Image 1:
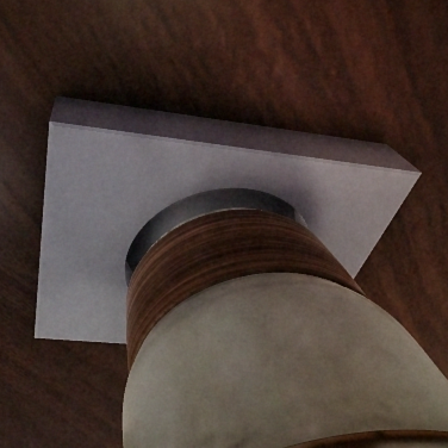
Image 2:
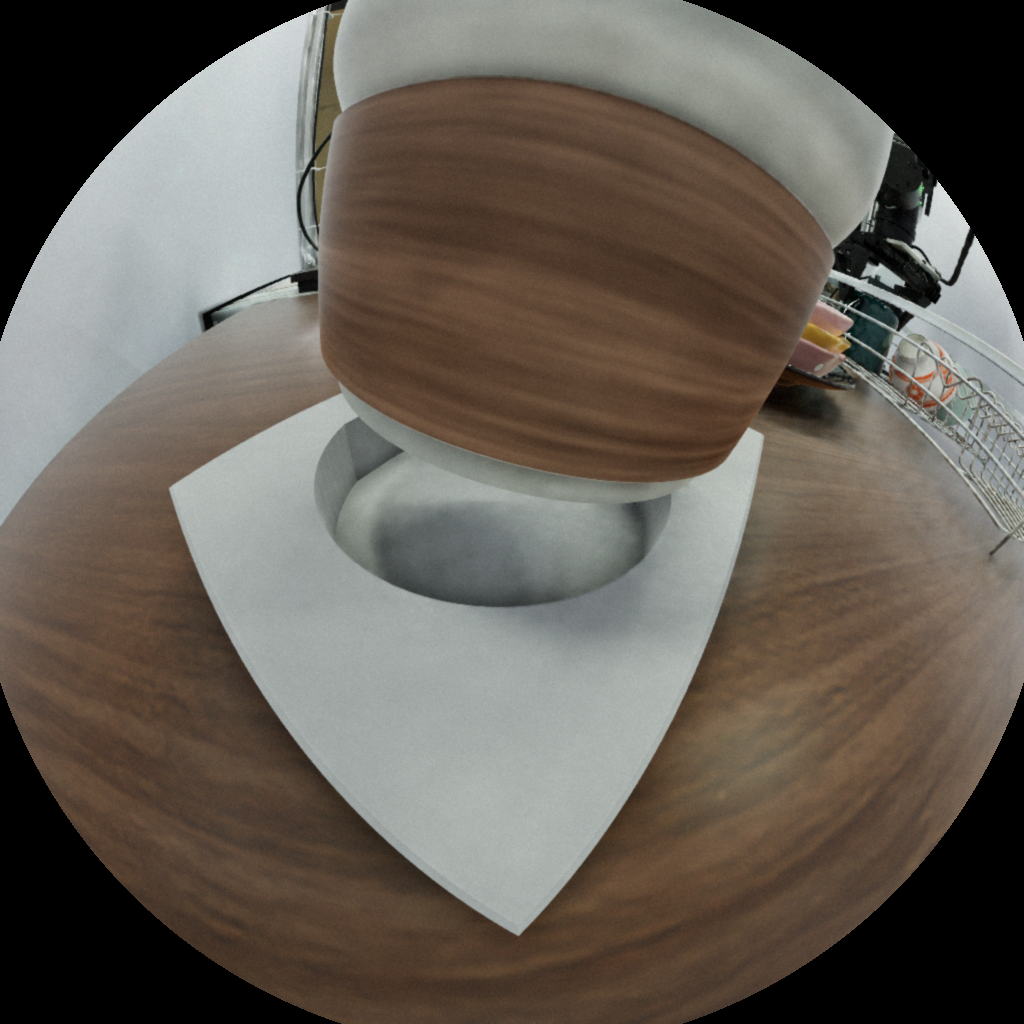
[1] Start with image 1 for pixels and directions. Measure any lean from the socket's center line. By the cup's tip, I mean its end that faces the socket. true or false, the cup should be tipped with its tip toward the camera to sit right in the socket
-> true
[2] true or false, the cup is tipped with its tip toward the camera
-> false
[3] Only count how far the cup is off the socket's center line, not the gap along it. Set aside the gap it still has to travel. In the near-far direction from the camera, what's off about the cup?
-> It's too near the camera.
